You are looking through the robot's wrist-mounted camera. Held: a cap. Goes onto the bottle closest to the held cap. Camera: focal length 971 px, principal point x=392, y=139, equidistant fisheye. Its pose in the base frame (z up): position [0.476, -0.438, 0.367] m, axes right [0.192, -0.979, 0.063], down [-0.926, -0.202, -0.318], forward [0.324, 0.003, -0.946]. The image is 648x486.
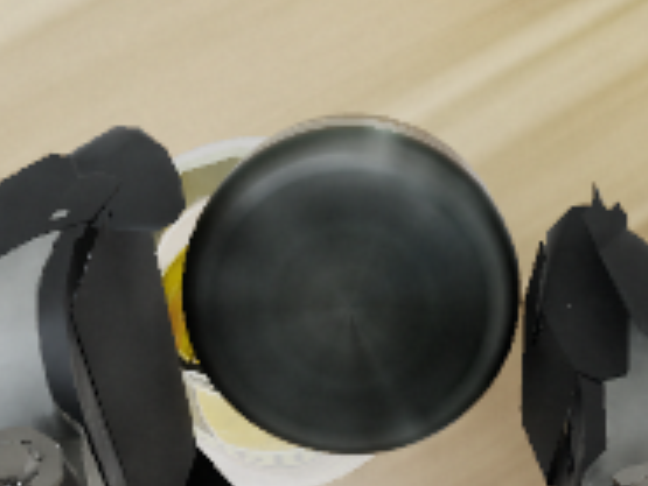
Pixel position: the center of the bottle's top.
x=239, y=261

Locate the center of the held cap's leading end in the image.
x=353, y=265

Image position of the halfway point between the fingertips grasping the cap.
x=358, y=249

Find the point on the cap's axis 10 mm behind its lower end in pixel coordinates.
x=351, y=285

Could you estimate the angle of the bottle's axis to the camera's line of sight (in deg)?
12.5°

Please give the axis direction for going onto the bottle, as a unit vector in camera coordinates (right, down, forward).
[-0.06, 0.32, 0.95]

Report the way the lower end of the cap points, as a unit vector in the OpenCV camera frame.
[-0.01, -0.12, 0.99]

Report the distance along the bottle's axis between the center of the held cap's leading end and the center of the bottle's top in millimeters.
Hard to tell when looking along the axis: roughly 0 to 13 mm. A side view would settle it.

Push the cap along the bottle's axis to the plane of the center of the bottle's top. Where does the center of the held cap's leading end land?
x=351, y=280

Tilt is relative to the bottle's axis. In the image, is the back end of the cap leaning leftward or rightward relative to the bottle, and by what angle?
Leftward, 2.4°

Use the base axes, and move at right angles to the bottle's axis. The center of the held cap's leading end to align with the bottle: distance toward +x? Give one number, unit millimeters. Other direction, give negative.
-0.8

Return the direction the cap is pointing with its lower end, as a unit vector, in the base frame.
[0.43, 0.04, -0.90]

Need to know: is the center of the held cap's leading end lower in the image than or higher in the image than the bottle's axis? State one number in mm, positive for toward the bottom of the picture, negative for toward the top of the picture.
2.4

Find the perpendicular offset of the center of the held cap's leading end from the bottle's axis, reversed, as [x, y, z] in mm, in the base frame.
[-0.8, 16.7, 0.0]

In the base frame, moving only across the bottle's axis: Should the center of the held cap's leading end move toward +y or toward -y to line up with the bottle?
+y

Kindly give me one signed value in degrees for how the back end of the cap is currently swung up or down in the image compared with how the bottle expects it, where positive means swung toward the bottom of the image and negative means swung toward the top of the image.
+25.3°

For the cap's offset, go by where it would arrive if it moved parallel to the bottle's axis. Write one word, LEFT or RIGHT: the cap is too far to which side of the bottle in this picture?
RIGHT

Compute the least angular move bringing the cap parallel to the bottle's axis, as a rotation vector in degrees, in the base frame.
[-2, 25, 0]
